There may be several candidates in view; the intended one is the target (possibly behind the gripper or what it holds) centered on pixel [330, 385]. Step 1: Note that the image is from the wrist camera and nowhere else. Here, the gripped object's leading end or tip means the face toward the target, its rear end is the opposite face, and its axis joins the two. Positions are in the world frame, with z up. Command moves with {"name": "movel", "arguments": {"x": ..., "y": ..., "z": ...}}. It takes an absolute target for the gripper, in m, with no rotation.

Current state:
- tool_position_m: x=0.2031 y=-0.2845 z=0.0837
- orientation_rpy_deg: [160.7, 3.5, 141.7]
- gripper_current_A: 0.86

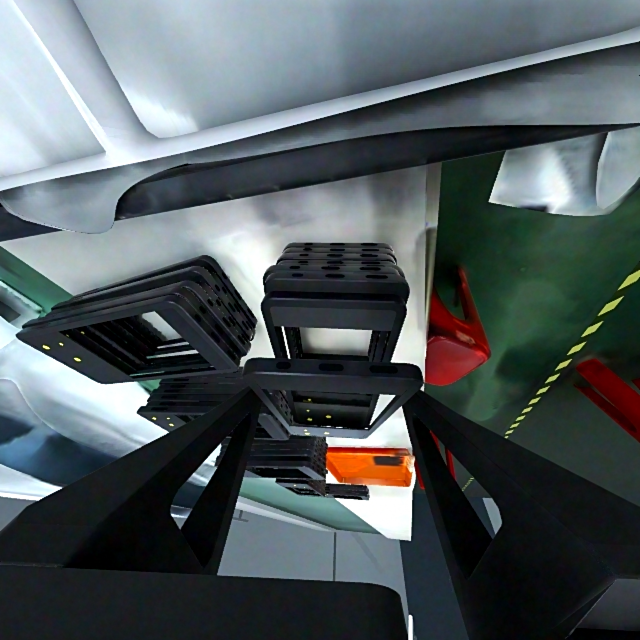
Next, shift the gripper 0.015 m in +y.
{"name": "movel", "arguments": {"x": 0.2031, "y": -0.2695, "z": 0.0837}}
